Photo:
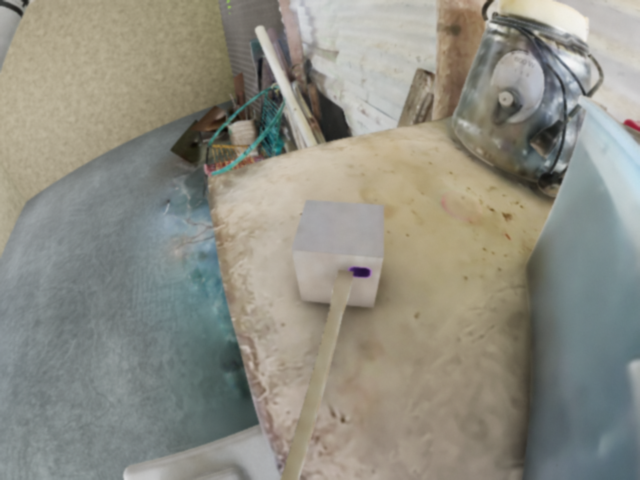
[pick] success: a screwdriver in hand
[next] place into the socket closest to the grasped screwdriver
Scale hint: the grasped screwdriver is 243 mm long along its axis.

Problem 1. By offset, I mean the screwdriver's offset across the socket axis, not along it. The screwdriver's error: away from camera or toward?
Toward the camera.
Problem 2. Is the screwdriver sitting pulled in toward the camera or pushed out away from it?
Pulled in toward the camera, 2.1 mm.
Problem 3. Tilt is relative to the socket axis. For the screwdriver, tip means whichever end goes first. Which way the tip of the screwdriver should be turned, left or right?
It should be turned to the left.
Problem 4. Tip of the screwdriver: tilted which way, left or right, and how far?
5° to the right
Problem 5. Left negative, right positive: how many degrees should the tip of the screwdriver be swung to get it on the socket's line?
-5°
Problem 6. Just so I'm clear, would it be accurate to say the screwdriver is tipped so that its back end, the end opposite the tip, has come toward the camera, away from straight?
Yes
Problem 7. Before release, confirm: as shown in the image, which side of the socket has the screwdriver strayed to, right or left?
Left
